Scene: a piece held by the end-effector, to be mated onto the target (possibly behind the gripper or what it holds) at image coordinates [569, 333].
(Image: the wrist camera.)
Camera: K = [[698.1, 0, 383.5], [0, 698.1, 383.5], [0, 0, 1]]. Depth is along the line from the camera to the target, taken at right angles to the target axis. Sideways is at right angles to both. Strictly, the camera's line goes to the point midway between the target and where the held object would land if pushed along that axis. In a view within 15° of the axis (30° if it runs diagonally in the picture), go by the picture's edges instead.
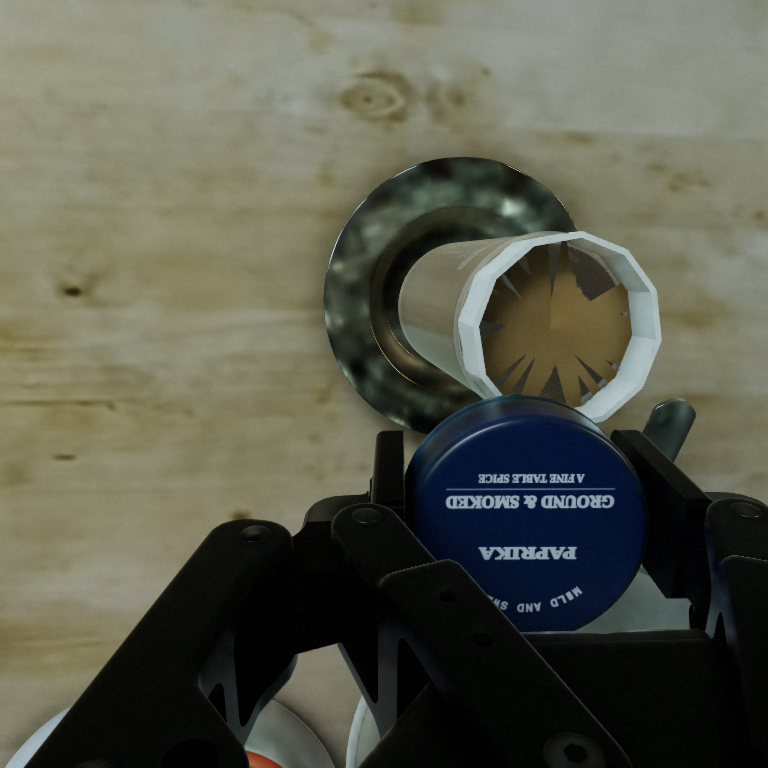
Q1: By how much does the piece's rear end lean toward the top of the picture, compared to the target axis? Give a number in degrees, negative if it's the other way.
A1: -7
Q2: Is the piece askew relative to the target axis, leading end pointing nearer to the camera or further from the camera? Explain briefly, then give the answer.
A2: Leading end at [513, 504]
10 mm back along its center line: [522, 522]
If it were straight, that would be at [529, 519]
The difference has a component of 4.2 px nearer to the camera
At about 4.29 px/mm, that's 4.2 / 4.29 = 1.0 mm
Its rear end leans asin(1.0 / 10) = 6° that way, so its leading end points further from the camera
So: further
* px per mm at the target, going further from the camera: 4.1
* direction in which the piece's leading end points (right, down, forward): [-0.01, -0.22, 0.97]
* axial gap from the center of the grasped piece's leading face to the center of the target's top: 4.8 mm
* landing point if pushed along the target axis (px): [506, 497]
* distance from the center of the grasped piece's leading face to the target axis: 40.8 mm
